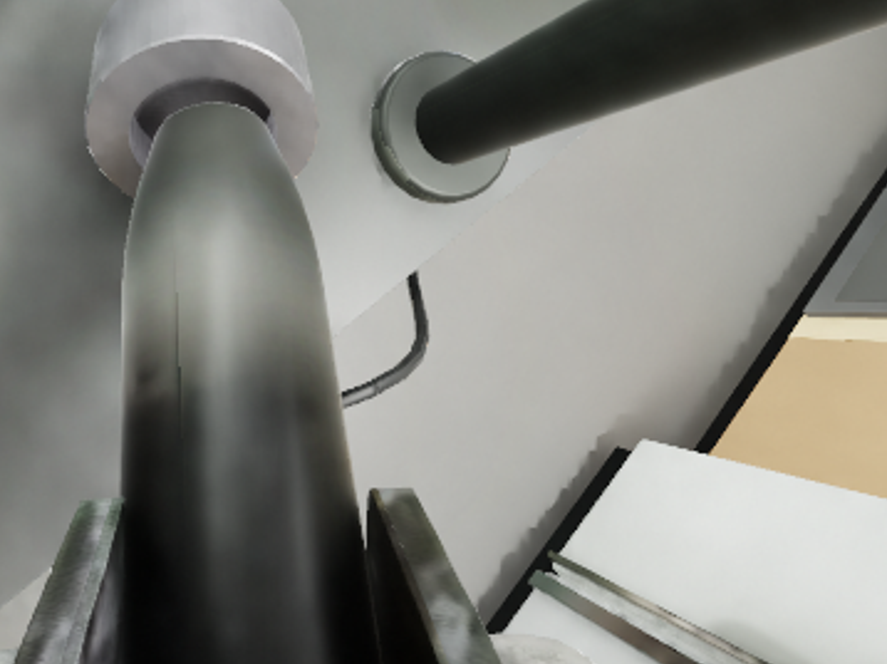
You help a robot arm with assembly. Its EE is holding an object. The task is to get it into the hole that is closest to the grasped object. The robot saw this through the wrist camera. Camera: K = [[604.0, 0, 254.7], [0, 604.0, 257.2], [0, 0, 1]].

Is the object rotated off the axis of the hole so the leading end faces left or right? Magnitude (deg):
1° left
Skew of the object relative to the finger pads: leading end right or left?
left
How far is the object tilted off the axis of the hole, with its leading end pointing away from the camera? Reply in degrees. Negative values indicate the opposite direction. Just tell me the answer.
-11
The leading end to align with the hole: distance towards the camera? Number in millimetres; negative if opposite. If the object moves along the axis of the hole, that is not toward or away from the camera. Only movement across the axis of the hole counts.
-3.4
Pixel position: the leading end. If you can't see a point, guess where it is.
(212, 136)
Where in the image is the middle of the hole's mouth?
(203, 139)
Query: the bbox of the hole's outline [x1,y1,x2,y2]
[128, 78, 277, 190]
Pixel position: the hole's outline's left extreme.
(128, 142)
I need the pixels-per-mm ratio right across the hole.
4.4
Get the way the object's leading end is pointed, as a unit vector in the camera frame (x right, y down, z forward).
[-0.09, -0.89, 0.44]
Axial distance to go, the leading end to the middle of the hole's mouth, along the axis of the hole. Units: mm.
2.7 mm
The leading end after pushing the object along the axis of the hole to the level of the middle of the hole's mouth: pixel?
(211, 128)
